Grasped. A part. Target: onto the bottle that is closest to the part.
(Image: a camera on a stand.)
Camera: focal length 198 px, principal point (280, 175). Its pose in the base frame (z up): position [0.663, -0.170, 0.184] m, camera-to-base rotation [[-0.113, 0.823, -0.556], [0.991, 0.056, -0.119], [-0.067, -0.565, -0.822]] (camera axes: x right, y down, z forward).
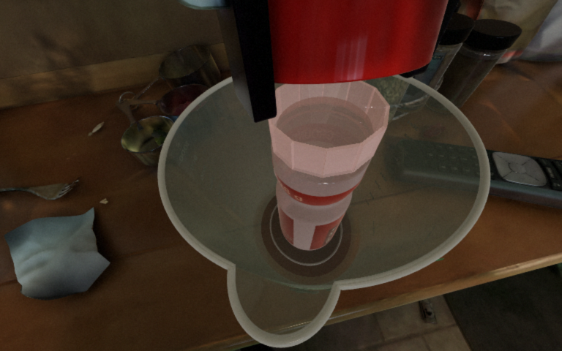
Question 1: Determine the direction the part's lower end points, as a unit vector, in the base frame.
[0.31, 0.09, -0.95]
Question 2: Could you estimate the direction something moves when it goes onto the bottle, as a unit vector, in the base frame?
[0.00, 0.00, -1.00]
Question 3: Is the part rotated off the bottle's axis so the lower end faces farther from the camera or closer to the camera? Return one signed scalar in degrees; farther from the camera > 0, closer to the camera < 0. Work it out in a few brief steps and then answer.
If it were straight, the part would be seen about 64° from end-on
It's seen about 81° from end-on
Its top leans 81 - 64 = 17° farther from the camera, so its lower end points closer to the camera
=> -17
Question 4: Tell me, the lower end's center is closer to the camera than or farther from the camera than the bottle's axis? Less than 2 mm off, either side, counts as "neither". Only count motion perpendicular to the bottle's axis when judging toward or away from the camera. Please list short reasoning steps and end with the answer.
Lower end at (332, 64), bottle at (325, 105)
Gap along the axis ≈ 15.8 mm
Pushed straight on, it lands at (326, 104)
Its miss has a component of 0.3 px farther from the camera
Scale that way ≈ 1.57 px/mm
Offset = 0.3 / 1.57 = 0.2 mm
=> neither
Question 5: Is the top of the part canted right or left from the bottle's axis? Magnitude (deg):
7° left
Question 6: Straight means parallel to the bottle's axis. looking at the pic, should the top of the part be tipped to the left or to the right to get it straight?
right
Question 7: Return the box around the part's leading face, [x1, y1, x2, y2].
[252, 50, 431, 86]
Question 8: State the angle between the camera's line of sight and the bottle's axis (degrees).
54
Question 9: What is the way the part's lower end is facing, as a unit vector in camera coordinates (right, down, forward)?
[0.11, 0.80, 0.60]
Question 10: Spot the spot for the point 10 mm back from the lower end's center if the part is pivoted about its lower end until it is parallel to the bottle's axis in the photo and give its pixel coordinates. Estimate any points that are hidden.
(337, 29)
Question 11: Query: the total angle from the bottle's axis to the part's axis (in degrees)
19
